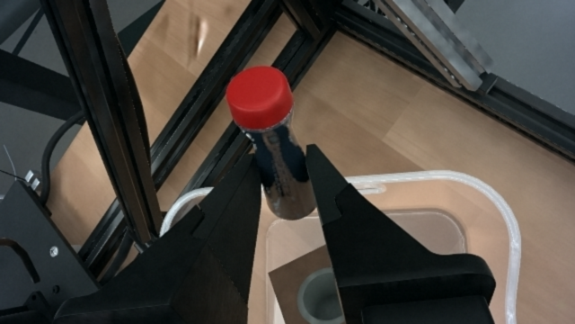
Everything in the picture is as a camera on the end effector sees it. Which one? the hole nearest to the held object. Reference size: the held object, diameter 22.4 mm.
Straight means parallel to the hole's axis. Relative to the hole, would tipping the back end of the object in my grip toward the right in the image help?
No

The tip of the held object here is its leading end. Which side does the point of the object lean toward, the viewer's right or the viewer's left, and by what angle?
The viewer's left, 2°

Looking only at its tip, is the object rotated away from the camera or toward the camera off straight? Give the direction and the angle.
Away from the camera, 16°

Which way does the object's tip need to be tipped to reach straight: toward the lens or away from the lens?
Toward the lens, by 16°.

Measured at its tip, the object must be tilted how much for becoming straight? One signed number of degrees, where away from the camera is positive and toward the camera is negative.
-16°

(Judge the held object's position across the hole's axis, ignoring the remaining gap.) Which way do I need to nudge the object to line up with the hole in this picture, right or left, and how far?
Left, 5.2 mm
